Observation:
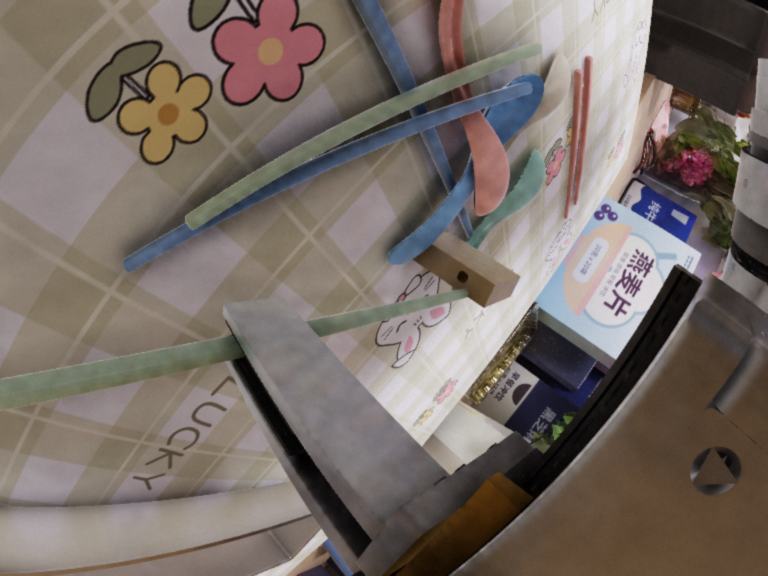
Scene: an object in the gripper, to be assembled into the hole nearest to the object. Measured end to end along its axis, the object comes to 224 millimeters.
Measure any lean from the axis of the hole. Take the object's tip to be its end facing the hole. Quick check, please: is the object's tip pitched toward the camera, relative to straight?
Yes

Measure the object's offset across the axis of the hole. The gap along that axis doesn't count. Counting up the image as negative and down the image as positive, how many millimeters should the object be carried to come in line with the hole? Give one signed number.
-9.1 mm

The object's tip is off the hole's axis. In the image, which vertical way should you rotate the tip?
Up
